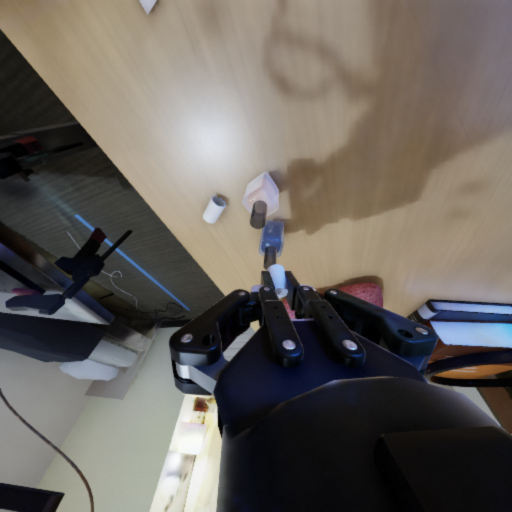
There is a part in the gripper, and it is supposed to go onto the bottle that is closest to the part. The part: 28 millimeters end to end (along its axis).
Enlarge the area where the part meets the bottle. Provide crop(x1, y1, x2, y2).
crop(220, 220, 320, 320)
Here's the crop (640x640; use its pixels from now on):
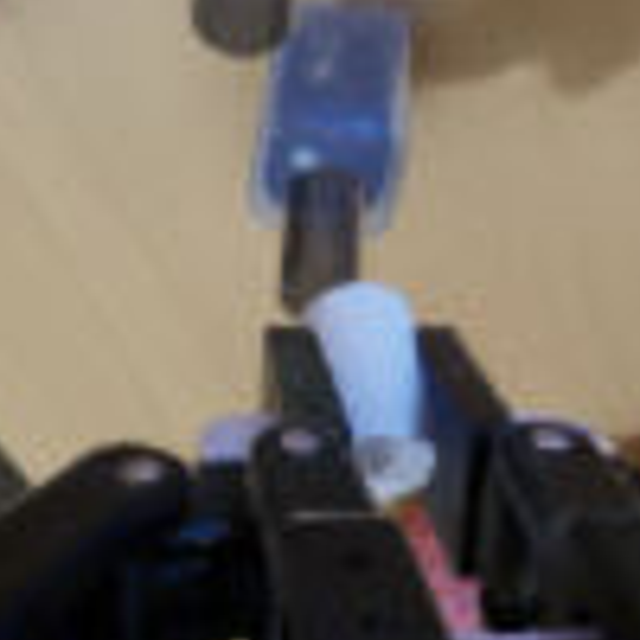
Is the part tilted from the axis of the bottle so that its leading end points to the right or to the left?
left
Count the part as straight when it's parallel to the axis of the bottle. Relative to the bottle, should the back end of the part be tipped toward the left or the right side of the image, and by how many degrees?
Toward the left side, 8 degrees
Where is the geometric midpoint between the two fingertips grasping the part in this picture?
(354, 382)
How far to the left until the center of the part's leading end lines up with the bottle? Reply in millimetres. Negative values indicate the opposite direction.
6
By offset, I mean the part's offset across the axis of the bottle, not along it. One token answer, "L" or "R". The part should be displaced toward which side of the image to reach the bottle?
L
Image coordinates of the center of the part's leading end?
(356, 320)
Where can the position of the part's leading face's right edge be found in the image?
(410, 317)
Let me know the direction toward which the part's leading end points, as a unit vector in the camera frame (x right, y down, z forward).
[-0.04, -0.70, 0.71]
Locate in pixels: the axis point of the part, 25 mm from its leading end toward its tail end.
(377, 454)
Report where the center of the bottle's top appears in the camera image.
(319, 299)
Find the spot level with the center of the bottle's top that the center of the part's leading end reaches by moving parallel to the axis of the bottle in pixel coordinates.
(356, 307)
